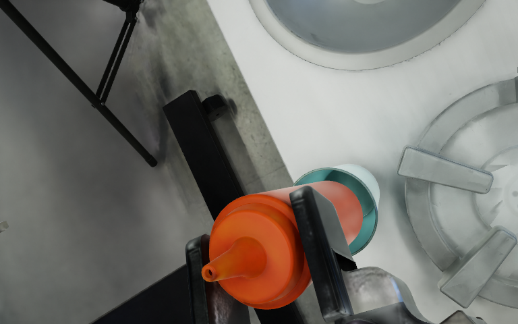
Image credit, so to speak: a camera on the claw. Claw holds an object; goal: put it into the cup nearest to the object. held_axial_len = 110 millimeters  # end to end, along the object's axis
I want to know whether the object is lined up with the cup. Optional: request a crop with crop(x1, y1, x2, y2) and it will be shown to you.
crop(210, 94, 440, 324)
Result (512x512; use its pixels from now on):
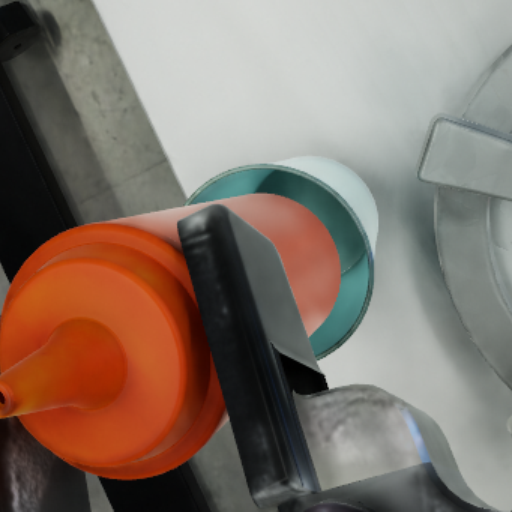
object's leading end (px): [264, 268]
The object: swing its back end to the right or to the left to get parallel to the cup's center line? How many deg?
right, 3 deg
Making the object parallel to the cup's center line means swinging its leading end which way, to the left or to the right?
left
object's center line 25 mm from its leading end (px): [232, 285]
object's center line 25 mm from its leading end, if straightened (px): [238, 295]
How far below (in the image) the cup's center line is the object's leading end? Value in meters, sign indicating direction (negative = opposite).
-0.0003
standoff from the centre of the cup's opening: 0.0031 m
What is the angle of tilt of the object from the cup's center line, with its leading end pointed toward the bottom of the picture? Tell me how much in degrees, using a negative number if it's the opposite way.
4
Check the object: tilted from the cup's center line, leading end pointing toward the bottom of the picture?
yes
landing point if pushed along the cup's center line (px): [266, 266]
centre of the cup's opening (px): [265, 267]
